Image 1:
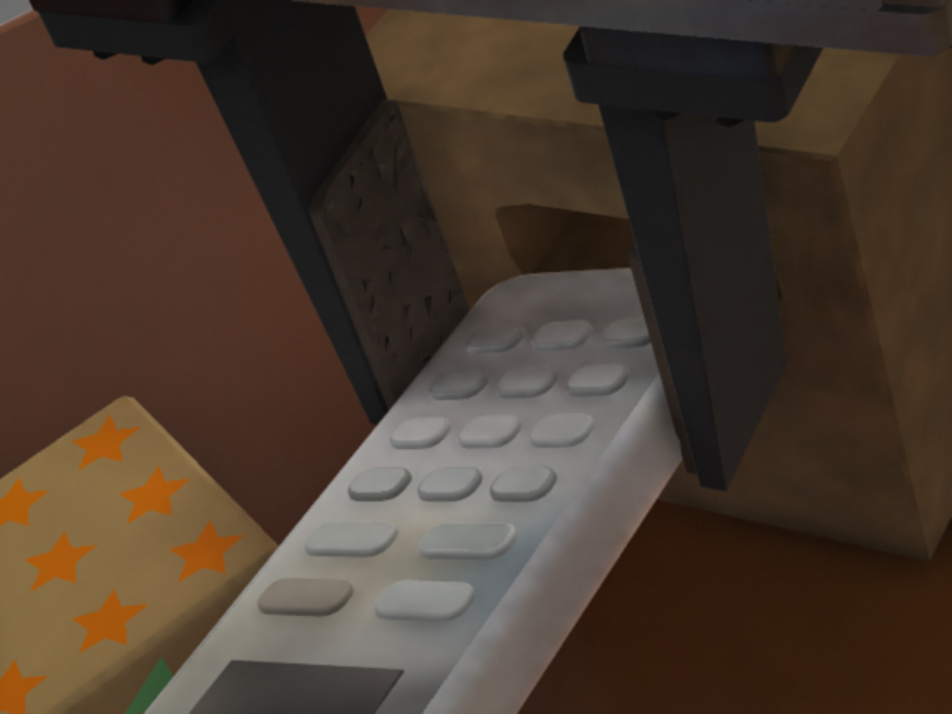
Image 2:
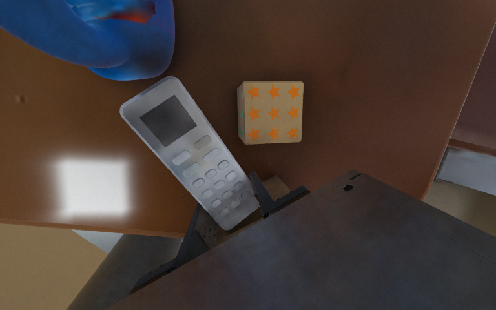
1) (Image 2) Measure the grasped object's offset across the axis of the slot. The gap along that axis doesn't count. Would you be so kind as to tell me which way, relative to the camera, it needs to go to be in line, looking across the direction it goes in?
Toward the camera
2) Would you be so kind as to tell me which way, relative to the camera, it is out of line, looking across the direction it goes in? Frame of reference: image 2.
Away from the camera
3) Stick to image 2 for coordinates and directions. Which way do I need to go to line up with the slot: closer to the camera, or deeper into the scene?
Closer to the camera.
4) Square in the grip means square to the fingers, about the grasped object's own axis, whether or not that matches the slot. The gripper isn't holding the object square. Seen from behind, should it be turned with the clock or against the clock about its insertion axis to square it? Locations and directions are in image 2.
It should be turned with the clock.
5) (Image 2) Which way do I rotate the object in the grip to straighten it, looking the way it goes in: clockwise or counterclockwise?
clockwise
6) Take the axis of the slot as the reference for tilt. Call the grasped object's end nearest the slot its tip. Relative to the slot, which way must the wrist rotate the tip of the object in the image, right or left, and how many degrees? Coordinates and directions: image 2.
Left, 7 degrees
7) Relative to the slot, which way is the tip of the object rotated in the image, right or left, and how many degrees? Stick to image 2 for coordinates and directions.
Right, 7 degrees
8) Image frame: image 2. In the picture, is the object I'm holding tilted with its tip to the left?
No
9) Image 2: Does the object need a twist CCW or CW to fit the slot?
It needs a 9° twist CW.
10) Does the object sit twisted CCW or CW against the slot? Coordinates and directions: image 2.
It sits twisted 9° CCW.
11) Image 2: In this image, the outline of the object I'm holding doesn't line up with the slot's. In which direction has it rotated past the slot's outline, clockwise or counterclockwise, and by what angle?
Counterclockwise, 9°.
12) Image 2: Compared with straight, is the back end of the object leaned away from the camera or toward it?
Toward the camera
